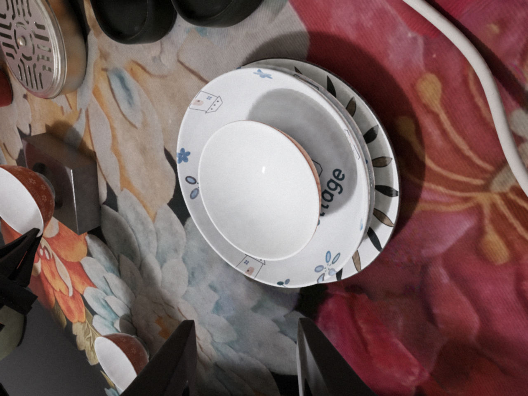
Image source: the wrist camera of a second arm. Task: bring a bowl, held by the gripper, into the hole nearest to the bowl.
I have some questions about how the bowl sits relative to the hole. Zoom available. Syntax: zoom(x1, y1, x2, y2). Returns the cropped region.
zoom(0, 130, 100, 230)
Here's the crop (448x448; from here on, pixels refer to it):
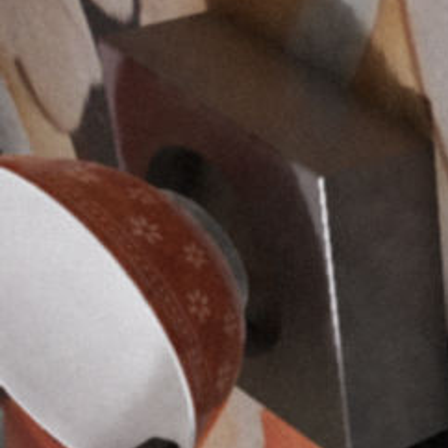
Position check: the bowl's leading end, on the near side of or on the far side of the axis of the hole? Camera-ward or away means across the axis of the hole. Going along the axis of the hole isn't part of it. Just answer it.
Near side
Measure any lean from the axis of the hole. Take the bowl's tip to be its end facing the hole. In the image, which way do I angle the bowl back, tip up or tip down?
Tip down
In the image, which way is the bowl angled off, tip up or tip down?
Tip up
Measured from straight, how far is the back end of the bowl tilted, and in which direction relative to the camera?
5°, toward the camera
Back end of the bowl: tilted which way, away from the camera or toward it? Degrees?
Toward the camera, 5°
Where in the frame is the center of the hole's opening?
(212, 253)
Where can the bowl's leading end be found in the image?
(195, 253)
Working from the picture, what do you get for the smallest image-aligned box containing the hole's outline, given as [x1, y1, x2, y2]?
[145, 145, 281, 359]
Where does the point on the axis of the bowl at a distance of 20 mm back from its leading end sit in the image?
(139, 282)
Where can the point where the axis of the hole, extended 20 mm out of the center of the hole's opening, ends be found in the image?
(150, 274)
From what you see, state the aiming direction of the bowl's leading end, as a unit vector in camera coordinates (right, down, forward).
[0.44, -0.48, 0.76]
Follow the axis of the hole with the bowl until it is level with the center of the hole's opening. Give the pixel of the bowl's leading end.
(214, 246)
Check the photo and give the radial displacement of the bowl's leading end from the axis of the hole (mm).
4.2
